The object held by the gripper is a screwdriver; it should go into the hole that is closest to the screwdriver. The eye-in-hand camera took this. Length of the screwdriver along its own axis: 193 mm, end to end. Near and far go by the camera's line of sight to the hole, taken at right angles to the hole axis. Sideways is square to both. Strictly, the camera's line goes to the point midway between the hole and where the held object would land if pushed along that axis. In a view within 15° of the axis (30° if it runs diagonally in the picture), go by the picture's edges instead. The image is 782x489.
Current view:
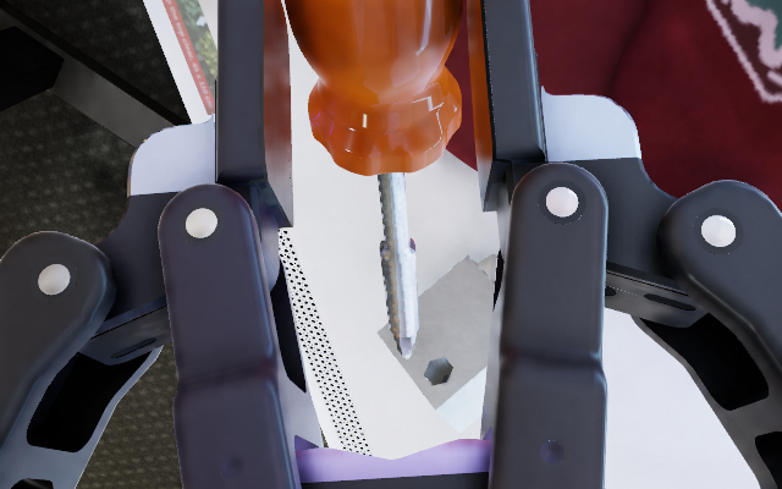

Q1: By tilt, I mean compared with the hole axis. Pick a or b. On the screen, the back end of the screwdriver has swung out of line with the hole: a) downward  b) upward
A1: b
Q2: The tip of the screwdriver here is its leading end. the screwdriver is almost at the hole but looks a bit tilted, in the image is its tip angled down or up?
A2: its tip is angled down.
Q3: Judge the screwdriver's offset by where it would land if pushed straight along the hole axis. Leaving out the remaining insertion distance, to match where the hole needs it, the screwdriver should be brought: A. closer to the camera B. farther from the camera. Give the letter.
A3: A
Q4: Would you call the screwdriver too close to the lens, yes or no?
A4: No
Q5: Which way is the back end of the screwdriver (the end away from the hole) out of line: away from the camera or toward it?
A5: Toward it
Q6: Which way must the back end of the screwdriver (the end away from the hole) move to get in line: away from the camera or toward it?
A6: Away from the camera
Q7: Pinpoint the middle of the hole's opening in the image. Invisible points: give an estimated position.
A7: [438, 371]
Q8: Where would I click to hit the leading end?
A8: [407, 357]
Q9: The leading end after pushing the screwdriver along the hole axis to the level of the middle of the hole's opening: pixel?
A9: [426, 376]
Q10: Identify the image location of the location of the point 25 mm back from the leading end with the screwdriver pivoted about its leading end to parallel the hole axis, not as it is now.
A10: [373, 324]
